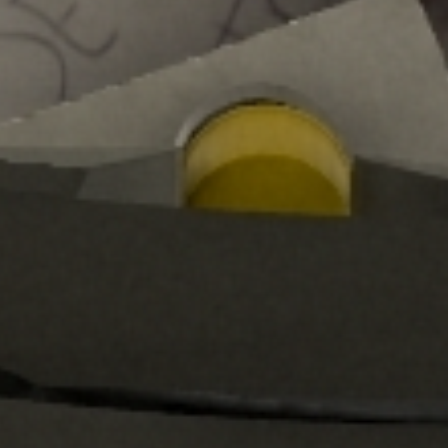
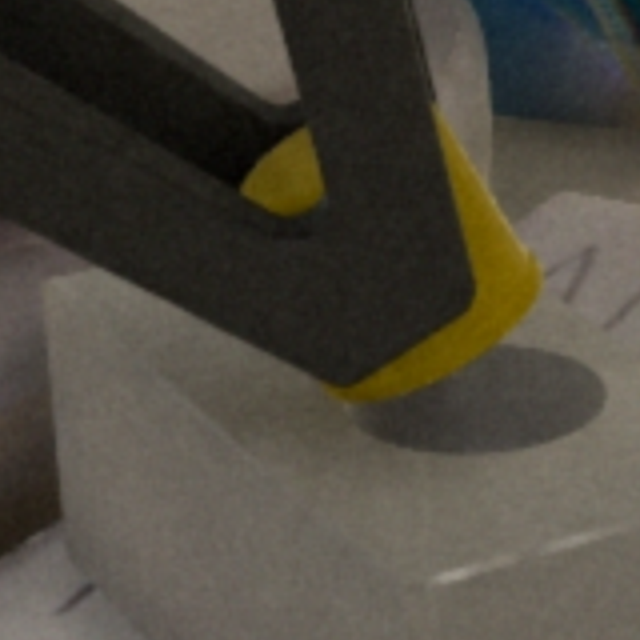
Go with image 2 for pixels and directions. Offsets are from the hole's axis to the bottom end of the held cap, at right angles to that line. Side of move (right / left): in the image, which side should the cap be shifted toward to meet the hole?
Right

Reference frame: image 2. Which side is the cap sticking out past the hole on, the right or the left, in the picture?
left

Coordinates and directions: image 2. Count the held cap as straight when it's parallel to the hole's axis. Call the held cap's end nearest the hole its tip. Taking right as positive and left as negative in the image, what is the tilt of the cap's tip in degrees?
24°

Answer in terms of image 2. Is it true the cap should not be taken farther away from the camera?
No

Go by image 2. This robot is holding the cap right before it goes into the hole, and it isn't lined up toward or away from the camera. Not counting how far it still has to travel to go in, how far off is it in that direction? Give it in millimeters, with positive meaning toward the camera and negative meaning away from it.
+0.8 mm

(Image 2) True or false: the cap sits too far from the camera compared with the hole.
False
